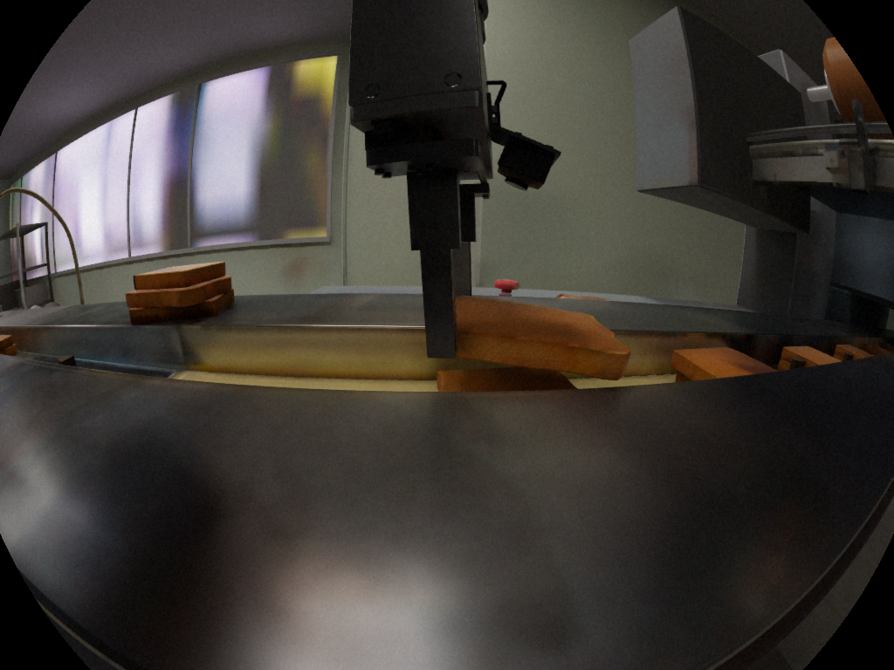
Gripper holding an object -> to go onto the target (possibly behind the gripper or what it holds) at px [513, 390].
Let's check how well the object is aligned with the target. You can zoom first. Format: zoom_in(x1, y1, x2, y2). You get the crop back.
zoom_in(360, 250, 660, 550)
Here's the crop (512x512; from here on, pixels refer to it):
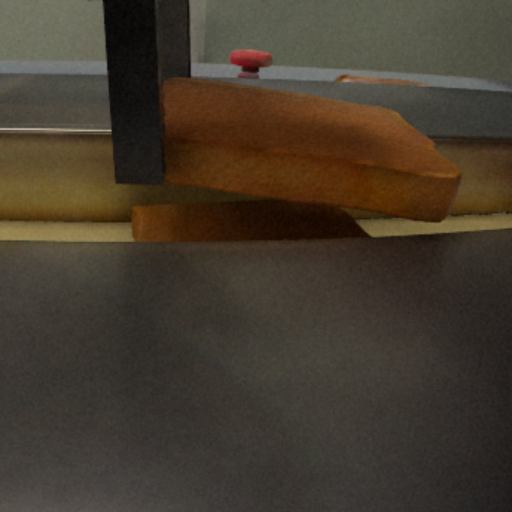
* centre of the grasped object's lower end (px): (285, 157)
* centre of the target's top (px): (261, 238)
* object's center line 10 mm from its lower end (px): (290, 126)
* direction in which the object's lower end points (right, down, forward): [-0.09, 0.94, 0.32]
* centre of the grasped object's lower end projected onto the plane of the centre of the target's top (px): (275, 238)
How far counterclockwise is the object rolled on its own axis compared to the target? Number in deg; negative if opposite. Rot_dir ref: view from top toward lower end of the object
-18
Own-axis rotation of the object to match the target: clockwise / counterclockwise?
counterclockwise
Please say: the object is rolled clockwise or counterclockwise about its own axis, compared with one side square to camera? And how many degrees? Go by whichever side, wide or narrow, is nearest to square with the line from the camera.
4 degrees counterclockwise
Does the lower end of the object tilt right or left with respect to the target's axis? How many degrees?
4 degrees left
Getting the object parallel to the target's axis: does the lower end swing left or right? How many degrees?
4 degrees right
